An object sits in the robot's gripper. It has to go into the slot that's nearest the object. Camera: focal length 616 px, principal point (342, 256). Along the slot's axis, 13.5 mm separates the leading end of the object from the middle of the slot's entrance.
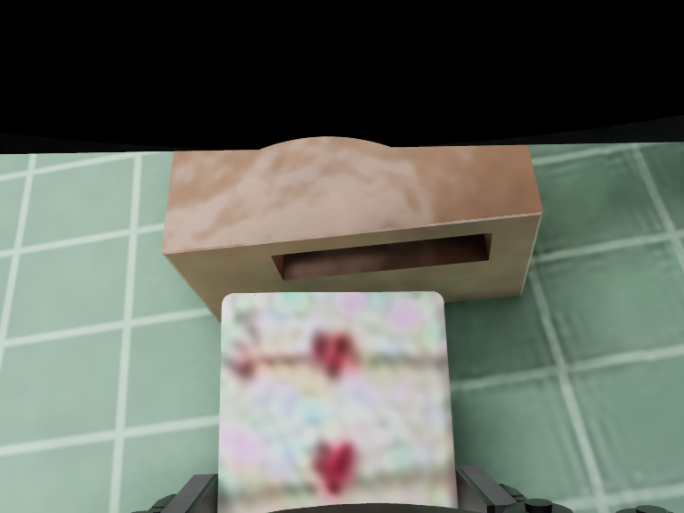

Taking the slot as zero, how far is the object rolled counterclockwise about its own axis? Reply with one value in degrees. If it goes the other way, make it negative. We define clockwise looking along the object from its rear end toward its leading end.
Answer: -8.8
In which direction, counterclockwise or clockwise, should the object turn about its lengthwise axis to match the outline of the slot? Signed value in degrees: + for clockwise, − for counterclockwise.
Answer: -8.8
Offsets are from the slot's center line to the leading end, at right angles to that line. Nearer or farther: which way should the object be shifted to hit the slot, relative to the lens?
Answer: Farther
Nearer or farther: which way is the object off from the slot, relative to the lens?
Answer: Nearer
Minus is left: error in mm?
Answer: -14.4 mm
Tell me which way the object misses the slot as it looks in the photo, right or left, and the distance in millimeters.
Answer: Left, 14.4 millimeters
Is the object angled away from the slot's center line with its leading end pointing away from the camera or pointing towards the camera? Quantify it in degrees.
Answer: towards, 14.9°
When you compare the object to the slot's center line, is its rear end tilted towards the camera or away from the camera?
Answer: away
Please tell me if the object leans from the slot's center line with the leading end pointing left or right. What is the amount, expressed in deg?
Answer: right, 1.2°
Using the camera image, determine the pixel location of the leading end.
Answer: (332, 295)
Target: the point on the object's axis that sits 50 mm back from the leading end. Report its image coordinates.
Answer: (336, 492)
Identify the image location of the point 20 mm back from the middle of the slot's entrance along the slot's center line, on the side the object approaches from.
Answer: (386, 322)
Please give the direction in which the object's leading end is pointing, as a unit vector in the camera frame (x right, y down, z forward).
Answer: [-0.03, -0.97, 0.24]
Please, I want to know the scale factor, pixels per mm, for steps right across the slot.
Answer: 3.5
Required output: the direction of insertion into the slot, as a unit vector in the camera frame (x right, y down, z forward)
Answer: [-0.04, -0.87, 0.49]
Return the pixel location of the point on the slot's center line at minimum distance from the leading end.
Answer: (385, 300)
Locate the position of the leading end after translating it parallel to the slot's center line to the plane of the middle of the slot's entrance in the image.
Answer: (330, 251)
